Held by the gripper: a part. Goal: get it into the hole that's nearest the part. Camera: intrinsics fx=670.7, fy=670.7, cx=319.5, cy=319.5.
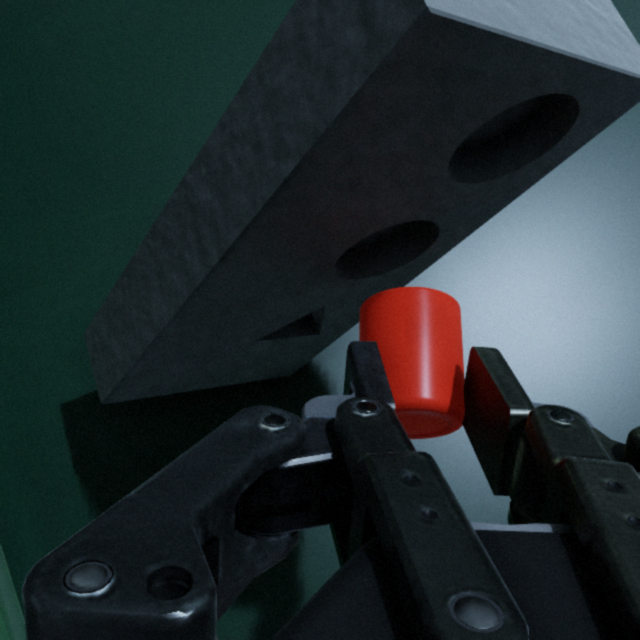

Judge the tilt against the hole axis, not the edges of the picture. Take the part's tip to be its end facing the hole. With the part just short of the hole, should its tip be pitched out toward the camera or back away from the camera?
Out toward the camera
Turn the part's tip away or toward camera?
toward
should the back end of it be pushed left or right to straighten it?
right
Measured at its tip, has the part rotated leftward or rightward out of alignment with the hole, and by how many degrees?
Rightward, 19°
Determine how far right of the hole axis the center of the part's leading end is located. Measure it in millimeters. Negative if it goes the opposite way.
-0.6
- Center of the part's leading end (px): (409, 310)
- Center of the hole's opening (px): (386, 251)
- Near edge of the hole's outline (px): (378, 231)
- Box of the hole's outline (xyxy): [334, 220, 439, 279]
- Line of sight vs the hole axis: 68°
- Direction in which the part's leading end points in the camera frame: [0.04, -0.89, 0.45]
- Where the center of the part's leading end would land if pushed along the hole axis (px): (385, 253)
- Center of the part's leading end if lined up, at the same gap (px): (411, 309)
